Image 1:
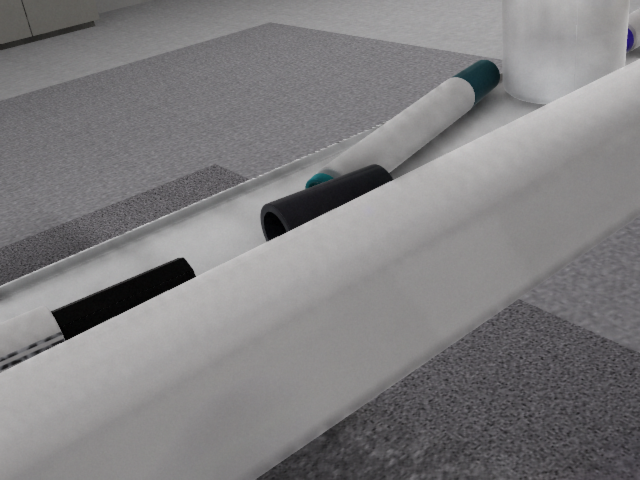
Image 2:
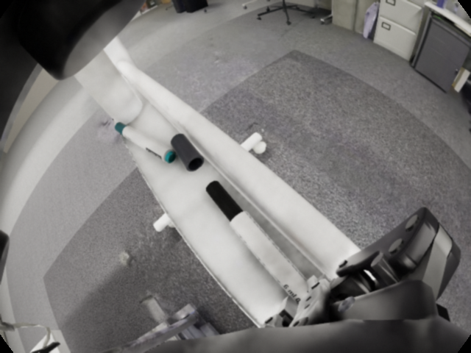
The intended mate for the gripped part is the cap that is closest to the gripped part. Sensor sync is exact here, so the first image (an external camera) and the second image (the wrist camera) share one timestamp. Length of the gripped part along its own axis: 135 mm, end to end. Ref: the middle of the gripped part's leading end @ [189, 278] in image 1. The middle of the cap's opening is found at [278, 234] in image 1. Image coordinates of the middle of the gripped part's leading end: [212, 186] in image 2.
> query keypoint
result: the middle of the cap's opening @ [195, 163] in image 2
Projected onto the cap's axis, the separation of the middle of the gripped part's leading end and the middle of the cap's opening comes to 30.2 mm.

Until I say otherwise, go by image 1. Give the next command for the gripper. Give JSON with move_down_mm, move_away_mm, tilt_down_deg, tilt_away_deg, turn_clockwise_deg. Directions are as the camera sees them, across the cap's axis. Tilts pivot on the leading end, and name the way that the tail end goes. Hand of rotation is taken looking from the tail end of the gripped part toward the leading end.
{"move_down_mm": -1.5, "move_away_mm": -0.8, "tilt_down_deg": -1, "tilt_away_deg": 1, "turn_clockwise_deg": 0}
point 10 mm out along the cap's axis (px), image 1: [249, 247]
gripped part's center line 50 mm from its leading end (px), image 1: [14, 355]
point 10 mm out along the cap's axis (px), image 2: [200, 170]
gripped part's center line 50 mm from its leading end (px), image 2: [247, 228]
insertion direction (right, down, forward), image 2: [-0.58, -0.67, 0.46]
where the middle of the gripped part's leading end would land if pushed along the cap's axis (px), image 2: [195, 164]
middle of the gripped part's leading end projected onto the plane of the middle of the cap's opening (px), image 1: [279, 239]
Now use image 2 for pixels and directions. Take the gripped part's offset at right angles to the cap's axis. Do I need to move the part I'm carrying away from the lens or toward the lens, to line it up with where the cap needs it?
I need to move it toward the lens.
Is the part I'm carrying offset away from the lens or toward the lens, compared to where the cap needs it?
It's offset away from the lens.
